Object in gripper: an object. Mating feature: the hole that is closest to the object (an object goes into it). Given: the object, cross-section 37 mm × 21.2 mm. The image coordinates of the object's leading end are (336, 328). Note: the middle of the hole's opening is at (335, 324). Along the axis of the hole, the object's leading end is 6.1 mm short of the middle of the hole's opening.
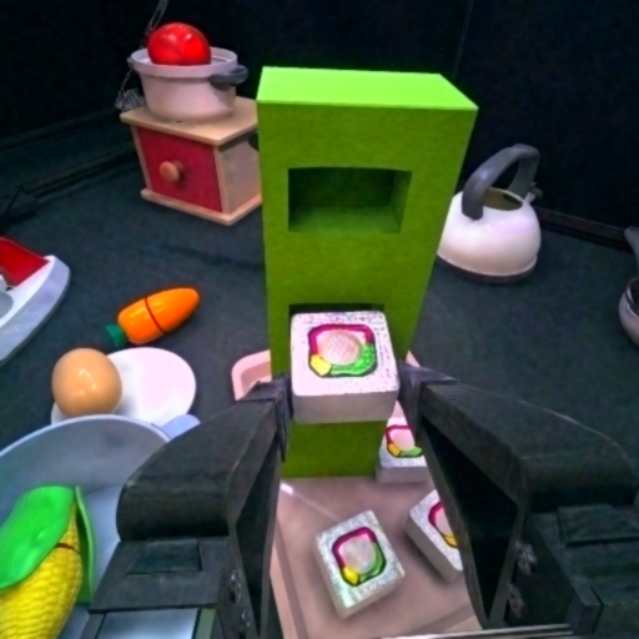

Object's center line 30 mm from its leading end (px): (343, 390)
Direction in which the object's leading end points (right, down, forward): [-0.06, -0.74, 0.67]
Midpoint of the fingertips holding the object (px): (342, 372)

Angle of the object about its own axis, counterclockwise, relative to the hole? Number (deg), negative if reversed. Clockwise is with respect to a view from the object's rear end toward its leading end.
+2
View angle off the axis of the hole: 44°

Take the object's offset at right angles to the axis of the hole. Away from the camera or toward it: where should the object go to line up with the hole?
Away from it

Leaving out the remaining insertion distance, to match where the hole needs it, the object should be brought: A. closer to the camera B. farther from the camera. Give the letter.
B

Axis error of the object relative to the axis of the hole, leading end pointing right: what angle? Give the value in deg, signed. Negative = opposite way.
0

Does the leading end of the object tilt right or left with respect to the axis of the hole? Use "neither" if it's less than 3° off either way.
neither
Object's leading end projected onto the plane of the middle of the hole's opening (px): (335, 318)
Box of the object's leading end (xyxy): [291, 310, 382, 345]

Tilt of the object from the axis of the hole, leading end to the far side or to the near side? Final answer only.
Near side

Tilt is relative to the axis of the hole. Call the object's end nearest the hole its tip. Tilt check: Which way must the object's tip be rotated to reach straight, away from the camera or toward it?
The tip must be rotated 5° away from the camera.

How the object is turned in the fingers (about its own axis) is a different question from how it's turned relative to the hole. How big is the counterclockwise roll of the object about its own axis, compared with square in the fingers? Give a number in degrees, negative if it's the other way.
-2

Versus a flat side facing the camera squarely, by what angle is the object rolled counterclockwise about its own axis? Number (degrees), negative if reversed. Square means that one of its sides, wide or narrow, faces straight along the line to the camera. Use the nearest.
-7
